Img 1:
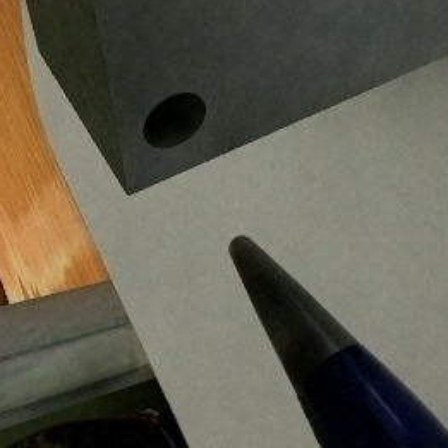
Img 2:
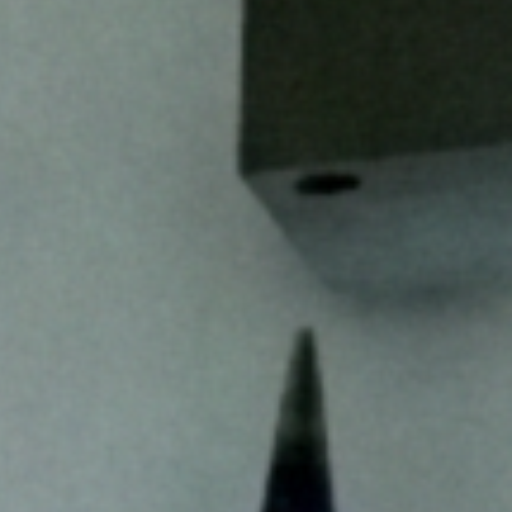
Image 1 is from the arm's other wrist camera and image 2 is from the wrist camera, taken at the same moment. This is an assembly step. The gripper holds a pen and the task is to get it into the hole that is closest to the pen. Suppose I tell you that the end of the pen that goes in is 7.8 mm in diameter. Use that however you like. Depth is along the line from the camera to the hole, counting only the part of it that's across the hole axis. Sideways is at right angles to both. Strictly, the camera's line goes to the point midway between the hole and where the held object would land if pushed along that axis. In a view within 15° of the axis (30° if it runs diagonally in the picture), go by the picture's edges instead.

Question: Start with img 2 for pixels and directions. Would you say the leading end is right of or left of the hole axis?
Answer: left

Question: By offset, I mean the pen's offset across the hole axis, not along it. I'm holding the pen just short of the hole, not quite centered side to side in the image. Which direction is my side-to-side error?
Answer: Leftward.

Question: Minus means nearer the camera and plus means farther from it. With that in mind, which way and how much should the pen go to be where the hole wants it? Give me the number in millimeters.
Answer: +2 mm

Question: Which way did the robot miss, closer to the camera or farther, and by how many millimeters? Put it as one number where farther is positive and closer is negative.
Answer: -2 mm

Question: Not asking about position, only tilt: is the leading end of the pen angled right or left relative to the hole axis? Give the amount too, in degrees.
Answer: 0°
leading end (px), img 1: (236,242)
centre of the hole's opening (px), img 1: (175,121)
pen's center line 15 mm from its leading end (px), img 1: (310,342)
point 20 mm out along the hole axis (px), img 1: (252,224)
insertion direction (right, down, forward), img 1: [-0.51, -0.59, 0.62]
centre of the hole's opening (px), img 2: (326,184)
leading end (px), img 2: (304,329)
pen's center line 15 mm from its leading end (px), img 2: (300,436)
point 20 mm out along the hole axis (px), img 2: (320,330)
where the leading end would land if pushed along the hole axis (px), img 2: (310,181)
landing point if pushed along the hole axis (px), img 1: (162,136)

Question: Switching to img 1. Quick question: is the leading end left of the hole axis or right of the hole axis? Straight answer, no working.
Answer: left

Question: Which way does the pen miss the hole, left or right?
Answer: left
